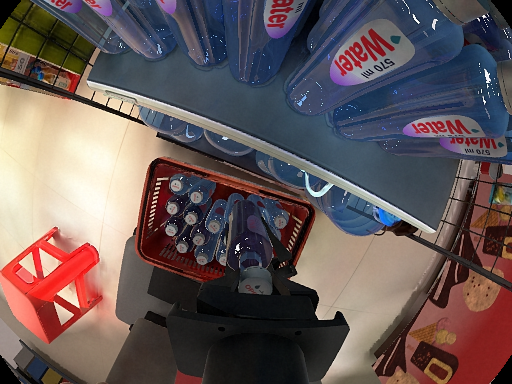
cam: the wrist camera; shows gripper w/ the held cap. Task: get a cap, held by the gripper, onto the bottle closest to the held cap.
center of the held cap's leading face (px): (255, 279)
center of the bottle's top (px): (250, 267)
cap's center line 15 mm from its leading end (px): (255, 287)
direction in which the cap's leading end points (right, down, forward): [0.01, -0.17, 0.99]
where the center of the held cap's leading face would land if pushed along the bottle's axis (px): (253, 264)

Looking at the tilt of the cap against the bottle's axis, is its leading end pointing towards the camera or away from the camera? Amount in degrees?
away, 1 degree

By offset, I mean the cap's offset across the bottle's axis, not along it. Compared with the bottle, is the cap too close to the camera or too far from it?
Too close

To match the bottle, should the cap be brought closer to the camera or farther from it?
Farther

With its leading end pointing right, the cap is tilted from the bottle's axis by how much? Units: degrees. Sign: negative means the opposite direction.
5
